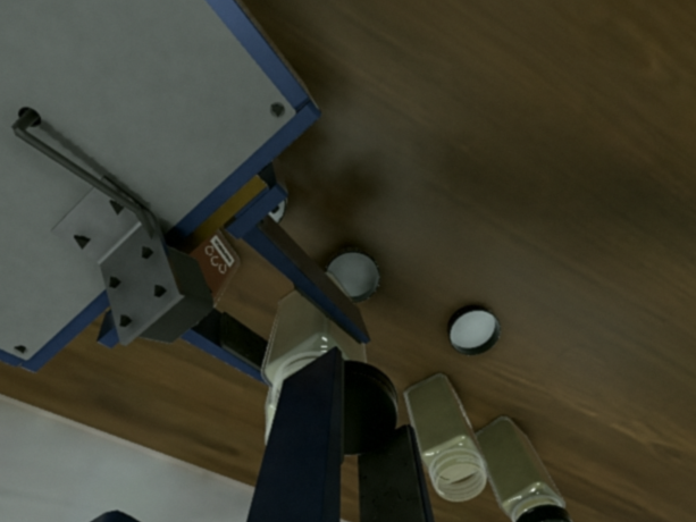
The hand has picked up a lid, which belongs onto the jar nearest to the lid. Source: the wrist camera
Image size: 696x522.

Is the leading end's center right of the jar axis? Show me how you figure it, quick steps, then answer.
Leading end at (347,399), jar at (313,405)
Gap along the axis ≈ 5.0 mm
Pushed straight on, it lands at (347,392)
Its miss has a component of 33.3 px right
Scale that way ≈ 2.33 px/mm
Offset = 33.3 / 2.33 = 14.3 mm
=> yes
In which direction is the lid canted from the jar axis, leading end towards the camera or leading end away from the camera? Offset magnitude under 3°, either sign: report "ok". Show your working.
Leading end at (347,399)
10 mm back along its center line: (347,416)
If it were straight, that would be at (348,414)
The difference has a component of 1.7 px away from the camera
At about 2.03 px/mm, that's 1.7 / 2.03 = 0.8 mm
Its tail end leans asin(0.8 / 10) = 5° that way, so its leading end points towards the camera
=> towards
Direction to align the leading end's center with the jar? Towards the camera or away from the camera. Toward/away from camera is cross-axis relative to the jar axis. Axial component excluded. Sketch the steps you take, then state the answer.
Leading end at (347,399), jar at (313,405)
Gap along the axis ≈ 5.0 mm
Pushed straight on, it lands at (347,392)
Its miss has a component of 12.8 px towards the camera
Scale that way ≈ 1.91 px/mm
Offset = 12.8 / 1.91 = 6.7 mm
=> away
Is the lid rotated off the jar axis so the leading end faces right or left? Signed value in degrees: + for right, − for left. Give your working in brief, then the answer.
Leading end at (347,399)
10 mm back along its center line: (347,416)
If it were straight, that would be at (348,414)
The difference has a component of 1.2 px left
At about 2.52 px/mm, that's 1.2 / 2.52 = 0.5 mm
Its tail end leans asin(0.5 / 10) = 3° that way, so its leading end points right
=> 3
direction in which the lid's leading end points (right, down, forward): [0.02, -0.51, 0.86]
